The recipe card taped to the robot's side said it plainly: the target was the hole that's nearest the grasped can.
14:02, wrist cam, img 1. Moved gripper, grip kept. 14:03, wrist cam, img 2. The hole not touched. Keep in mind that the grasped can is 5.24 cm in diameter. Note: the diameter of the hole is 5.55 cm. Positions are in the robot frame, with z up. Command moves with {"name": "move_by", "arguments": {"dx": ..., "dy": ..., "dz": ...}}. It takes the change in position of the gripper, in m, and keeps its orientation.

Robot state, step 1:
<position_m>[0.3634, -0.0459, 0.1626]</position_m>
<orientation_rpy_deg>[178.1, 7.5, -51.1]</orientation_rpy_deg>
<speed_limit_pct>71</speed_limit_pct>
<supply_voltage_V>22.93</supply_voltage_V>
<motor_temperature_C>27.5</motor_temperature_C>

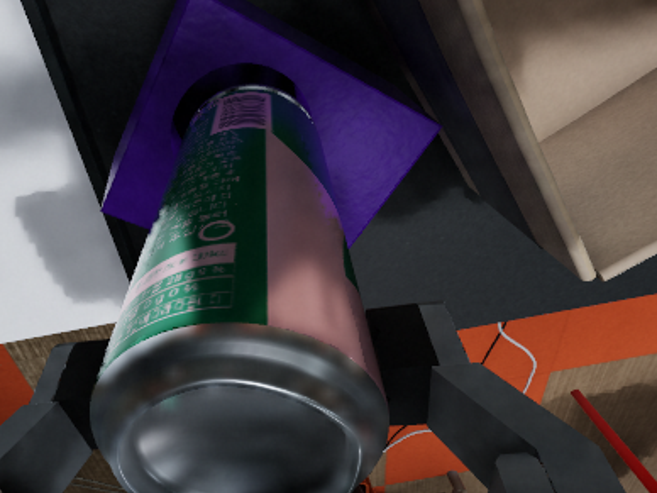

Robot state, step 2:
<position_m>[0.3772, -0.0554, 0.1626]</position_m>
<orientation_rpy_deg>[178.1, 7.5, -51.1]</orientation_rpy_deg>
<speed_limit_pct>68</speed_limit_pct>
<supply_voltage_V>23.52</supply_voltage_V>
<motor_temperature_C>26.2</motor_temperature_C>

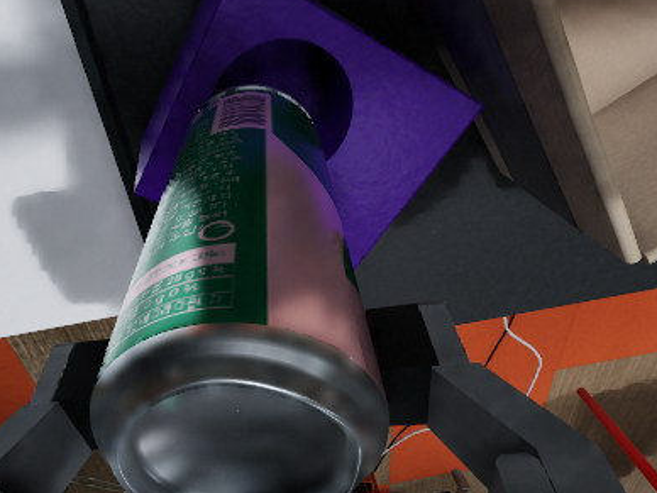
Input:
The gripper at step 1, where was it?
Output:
[0.3634, -0.0459, 0.1626]

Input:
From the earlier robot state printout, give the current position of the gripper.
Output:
[0.3772, -0.0554, 0.1626]
